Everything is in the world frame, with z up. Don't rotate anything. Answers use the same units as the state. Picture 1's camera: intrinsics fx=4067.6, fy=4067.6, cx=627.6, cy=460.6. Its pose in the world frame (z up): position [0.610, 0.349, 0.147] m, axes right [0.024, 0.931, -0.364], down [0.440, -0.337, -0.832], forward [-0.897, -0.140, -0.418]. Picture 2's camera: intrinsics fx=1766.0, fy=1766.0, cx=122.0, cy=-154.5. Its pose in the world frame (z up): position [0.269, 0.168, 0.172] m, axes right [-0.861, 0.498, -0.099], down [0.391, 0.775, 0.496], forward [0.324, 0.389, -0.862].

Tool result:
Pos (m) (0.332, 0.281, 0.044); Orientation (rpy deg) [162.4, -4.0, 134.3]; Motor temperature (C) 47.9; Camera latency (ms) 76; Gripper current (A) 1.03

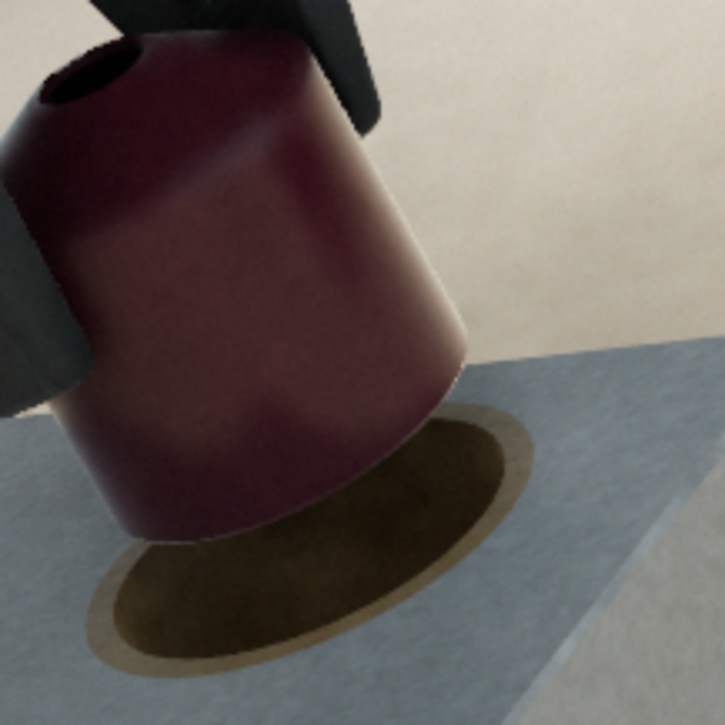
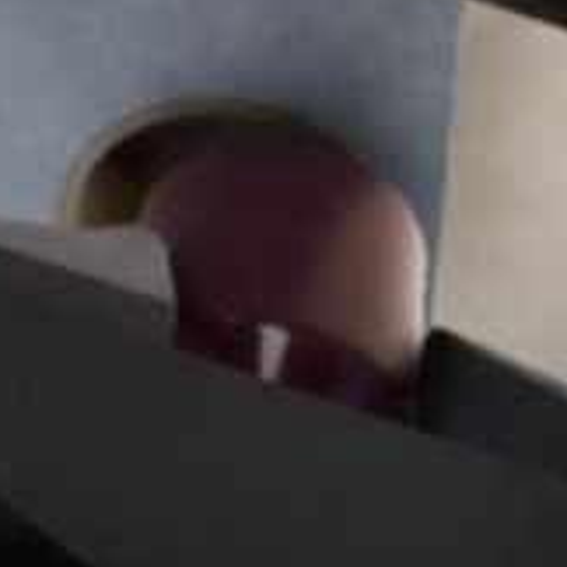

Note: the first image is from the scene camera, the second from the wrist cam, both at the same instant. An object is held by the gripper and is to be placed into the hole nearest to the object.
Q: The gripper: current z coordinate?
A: 0.044

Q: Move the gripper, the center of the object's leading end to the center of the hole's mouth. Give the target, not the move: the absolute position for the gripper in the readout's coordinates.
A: (0.339, 0.280, 0.038)

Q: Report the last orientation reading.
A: [162.4, -4.0, 134.3]
